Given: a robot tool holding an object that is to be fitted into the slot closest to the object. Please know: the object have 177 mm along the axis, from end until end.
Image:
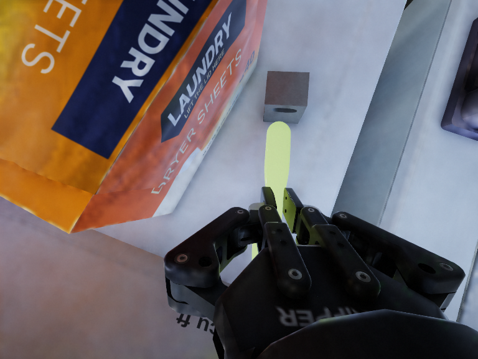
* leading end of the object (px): (279, 121)
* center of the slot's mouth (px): (284, 110)
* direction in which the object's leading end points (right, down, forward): [0.10, -0.99, 0.10]
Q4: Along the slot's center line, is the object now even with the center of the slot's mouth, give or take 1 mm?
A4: no
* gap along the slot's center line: 10.0 mm
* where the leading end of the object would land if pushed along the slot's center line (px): (280, 111)
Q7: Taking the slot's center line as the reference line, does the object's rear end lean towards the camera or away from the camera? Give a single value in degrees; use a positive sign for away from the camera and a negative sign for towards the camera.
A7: 0
